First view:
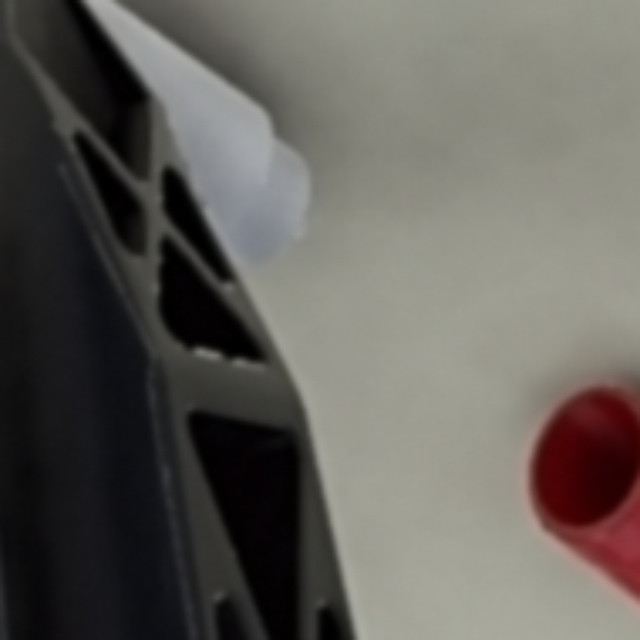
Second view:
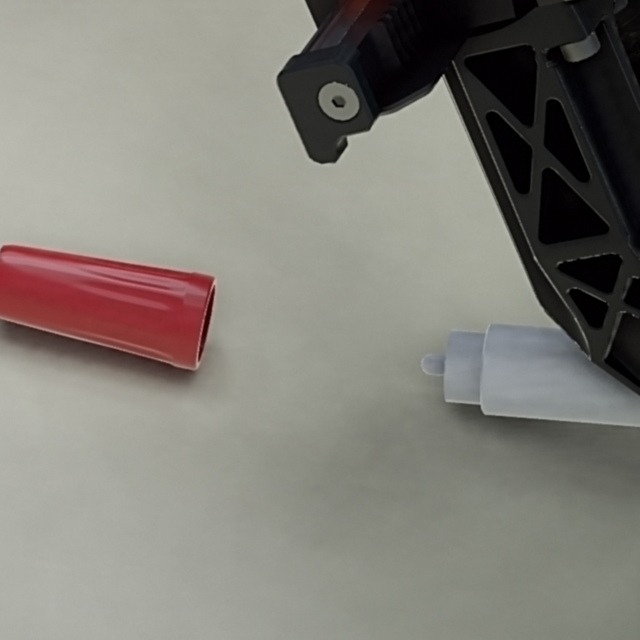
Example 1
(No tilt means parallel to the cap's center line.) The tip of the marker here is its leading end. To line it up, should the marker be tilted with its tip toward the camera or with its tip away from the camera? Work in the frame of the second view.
Tilt it 6° with its tip toward the camera.

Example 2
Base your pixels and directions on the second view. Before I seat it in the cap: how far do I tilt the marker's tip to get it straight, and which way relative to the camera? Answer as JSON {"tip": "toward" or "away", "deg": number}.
{"tip": "toward", "deg": 6}

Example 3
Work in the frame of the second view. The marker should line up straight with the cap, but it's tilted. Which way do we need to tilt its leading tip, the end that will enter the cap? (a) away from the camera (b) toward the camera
b

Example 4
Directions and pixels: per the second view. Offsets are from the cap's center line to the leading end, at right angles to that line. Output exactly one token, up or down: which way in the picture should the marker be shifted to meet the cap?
down

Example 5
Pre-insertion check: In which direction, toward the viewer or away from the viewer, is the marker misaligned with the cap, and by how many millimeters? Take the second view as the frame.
Away from the viewer, 3.2 mm

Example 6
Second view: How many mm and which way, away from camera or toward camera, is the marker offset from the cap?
3.2 mm away from the camera.

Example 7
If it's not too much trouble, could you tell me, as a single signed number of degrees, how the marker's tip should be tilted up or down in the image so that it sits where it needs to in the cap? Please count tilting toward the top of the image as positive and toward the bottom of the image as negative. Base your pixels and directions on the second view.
+7°
